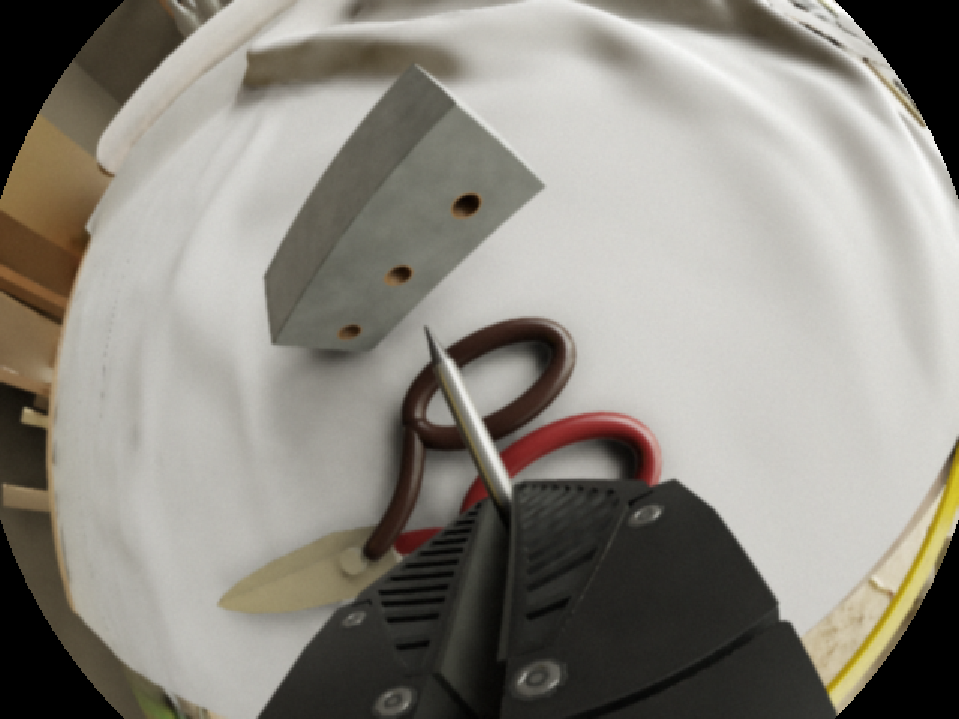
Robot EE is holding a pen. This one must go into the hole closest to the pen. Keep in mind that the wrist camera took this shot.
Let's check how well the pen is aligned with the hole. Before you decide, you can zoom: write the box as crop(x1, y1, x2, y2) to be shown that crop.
crop(310, 210, 530, 430)
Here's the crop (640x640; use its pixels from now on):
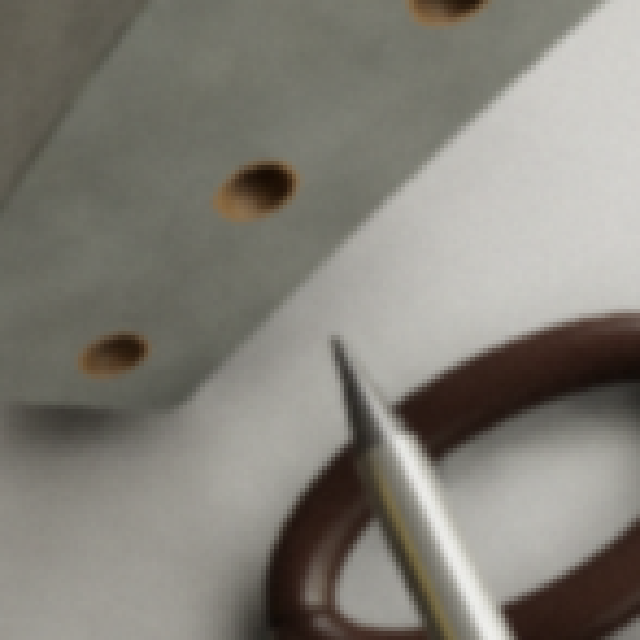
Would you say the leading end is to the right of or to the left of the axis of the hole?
right
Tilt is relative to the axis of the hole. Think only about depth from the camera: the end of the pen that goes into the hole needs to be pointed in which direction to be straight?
Away from the camera
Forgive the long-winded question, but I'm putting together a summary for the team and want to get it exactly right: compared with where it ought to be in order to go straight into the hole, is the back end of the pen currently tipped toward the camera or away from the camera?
Away
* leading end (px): (334, 334)
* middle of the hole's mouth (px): (257, 191)
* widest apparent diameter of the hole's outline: 78 px
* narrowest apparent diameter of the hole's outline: 47 px
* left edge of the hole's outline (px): (220, 207)
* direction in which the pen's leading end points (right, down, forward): [-0.42, -0.87, 0.26]
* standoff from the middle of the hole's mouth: 21.4 mm
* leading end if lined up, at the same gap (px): (318, 341)
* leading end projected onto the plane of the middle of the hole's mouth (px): (272, 185)
